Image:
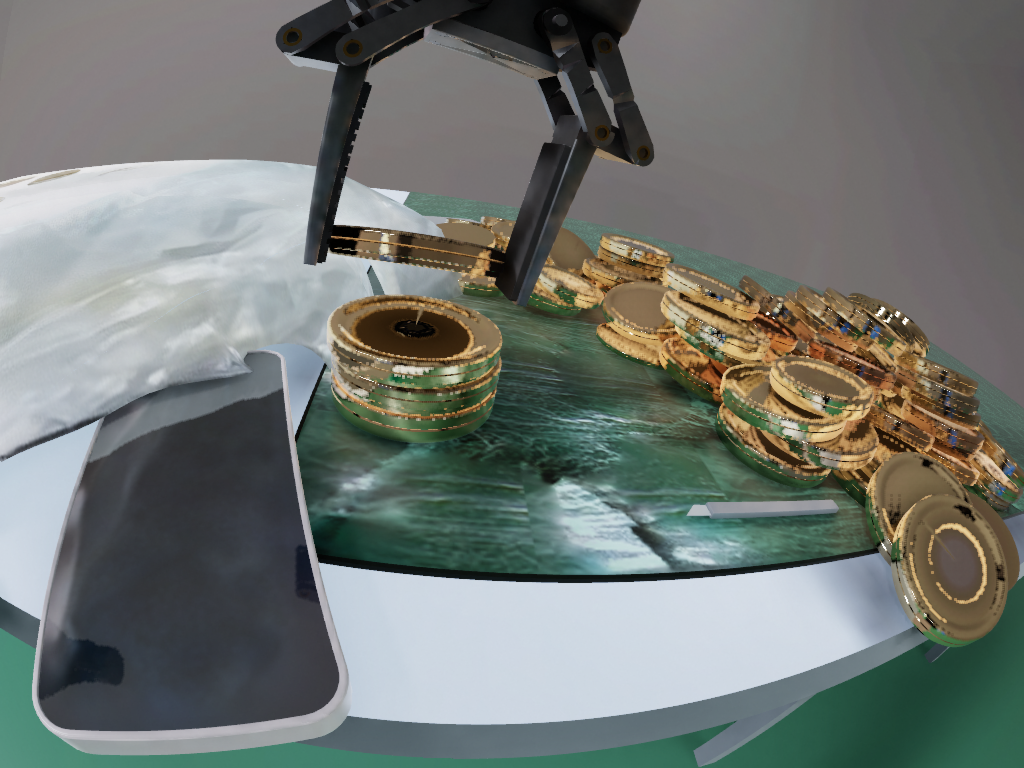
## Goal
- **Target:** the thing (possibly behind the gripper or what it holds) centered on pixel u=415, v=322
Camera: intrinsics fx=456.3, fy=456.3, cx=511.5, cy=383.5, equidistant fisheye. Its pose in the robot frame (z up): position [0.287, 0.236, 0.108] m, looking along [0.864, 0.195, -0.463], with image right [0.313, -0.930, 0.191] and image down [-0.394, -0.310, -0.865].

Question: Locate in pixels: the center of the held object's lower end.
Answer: x=413, y=263
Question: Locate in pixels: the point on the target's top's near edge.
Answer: x=412, y=362
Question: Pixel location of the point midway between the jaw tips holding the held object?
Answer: x=410, y=298
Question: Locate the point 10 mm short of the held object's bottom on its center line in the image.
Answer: x=417, y=239
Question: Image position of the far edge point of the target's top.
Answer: x=418, y=294
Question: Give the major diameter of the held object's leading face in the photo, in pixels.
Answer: 174 px
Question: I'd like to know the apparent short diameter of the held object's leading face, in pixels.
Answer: 5 px
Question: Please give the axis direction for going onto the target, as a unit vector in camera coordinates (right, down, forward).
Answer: [-0.19, 0.87, 0.46]
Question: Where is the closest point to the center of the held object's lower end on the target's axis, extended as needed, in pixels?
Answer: x=422, y=268
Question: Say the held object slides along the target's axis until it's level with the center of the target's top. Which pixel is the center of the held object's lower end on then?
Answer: x=406, y=316
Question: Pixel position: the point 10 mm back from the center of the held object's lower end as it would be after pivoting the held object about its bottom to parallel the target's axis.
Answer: x=416, y=240
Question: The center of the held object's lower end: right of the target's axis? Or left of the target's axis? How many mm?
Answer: Left, 4 mm
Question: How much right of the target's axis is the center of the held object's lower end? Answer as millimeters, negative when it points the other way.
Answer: -4
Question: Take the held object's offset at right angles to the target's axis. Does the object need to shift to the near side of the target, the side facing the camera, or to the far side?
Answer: near
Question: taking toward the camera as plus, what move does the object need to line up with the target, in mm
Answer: +6 mm
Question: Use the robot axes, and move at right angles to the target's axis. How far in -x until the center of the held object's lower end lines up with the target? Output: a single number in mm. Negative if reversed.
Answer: 4
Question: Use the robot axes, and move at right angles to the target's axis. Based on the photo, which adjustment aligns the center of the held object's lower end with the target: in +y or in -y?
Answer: -y
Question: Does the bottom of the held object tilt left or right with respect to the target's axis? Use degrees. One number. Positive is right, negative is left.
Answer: -2.0
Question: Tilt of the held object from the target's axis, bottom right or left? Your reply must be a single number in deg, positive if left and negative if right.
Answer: 2.0
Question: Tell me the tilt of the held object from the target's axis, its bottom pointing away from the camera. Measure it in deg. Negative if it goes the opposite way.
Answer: -13.7
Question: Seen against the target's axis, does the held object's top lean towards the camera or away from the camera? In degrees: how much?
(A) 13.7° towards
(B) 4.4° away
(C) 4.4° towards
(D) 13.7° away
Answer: D
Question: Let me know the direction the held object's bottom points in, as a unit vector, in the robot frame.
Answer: [-0.23, -0.08, -0.97]
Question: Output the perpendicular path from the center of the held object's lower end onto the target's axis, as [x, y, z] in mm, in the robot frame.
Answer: [-3.6, -6.4, 0.0]
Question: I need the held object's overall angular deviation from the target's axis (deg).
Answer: 13.9°
